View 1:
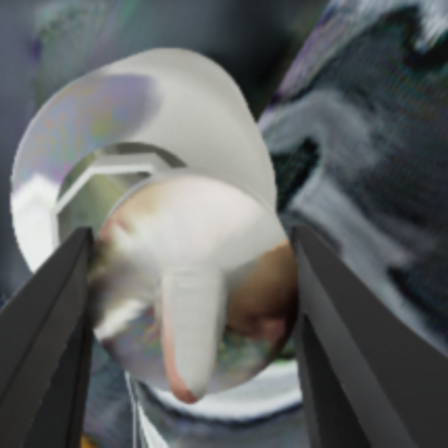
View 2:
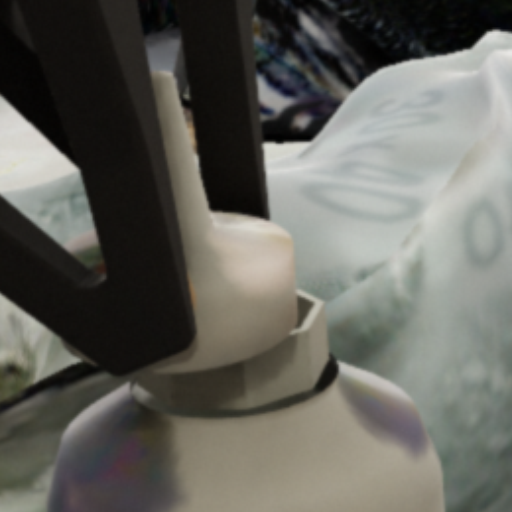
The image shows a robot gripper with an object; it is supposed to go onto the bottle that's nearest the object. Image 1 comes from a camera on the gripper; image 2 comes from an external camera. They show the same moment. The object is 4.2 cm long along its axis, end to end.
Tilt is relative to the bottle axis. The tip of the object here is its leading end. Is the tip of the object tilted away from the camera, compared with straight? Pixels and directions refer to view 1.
Yes
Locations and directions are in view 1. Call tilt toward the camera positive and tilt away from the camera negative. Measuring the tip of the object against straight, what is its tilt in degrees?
-2°
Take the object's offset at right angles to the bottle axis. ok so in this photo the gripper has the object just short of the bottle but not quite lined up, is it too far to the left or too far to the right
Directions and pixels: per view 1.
too far to the right
